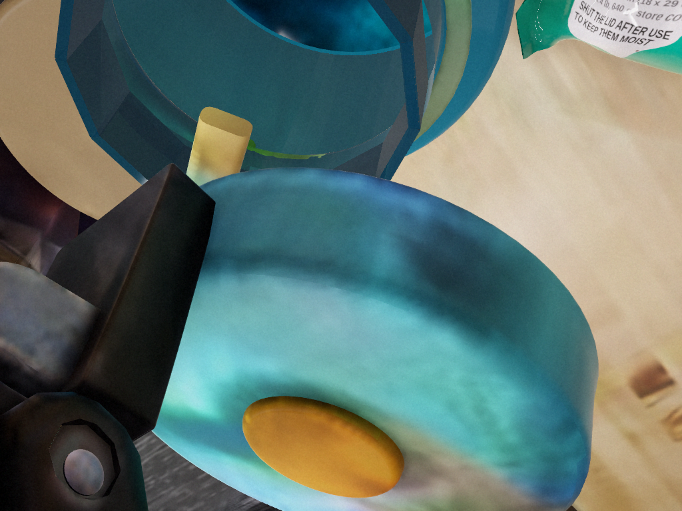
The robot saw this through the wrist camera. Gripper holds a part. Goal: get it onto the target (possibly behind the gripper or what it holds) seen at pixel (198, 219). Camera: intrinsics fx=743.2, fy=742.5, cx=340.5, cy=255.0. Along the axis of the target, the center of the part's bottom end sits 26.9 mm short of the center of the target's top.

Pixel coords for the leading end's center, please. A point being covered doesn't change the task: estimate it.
(358, 338)
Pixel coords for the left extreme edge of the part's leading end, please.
(145, 253)
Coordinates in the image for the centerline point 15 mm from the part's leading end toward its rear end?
(330, 424)
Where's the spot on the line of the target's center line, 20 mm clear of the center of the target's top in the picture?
(162, 297)
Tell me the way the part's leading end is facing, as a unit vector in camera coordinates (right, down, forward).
[0.27, -0.72, 0.64]
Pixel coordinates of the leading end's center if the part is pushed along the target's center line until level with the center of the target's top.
(381, 221)
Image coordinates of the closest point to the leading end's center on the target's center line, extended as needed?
(148, 329)
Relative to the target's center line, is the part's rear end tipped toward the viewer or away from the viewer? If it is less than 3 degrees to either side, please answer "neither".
away
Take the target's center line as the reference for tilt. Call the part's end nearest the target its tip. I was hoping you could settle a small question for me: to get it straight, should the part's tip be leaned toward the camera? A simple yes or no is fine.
No
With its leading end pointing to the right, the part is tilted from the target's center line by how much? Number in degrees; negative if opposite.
4.6
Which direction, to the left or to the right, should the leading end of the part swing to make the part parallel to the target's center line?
left
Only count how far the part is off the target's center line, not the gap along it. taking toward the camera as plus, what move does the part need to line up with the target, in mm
-14.3 mm
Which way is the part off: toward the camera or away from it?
Toward the camera, 14.3 mm.
